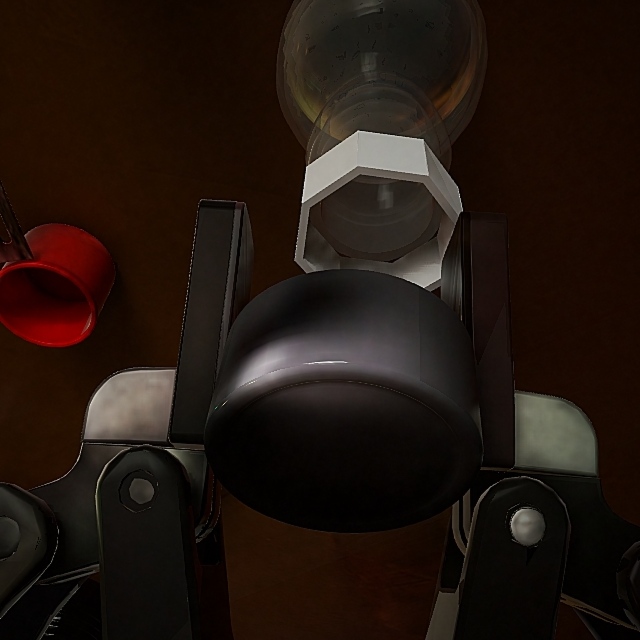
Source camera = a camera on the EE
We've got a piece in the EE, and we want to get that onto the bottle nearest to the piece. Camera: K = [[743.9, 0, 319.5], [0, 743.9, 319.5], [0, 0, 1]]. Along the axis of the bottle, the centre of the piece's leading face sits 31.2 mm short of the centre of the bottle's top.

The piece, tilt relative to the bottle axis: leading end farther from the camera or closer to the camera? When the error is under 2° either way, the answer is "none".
closer
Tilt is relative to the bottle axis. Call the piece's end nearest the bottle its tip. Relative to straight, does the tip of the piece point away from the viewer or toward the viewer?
toward
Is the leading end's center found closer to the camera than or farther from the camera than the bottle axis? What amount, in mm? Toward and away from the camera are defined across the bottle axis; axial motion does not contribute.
0.3 mm closer
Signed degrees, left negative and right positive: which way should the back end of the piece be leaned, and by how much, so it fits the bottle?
+2°
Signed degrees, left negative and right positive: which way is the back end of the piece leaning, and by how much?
-2°
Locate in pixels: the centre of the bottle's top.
(377, 243)
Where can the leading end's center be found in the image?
(347, 360)
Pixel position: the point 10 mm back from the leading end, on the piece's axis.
(344, 416)
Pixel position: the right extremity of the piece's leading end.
(475, 364)
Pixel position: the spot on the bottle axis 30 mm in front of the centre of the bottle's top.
(380, 356)
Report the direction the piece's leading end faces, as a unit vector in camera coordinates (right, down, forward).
[0.08, -0.70, 0.71]
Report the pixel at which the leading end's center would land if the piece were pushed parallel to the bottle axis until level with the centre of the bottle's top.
(350, 242)
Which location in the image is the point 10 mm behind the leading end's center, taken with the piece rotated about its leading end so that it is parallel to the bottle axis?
(346, 411)
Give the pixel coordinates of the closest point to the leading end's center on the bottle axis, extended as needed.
(381, 362)
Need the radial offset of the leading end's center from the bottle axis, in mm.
4.7
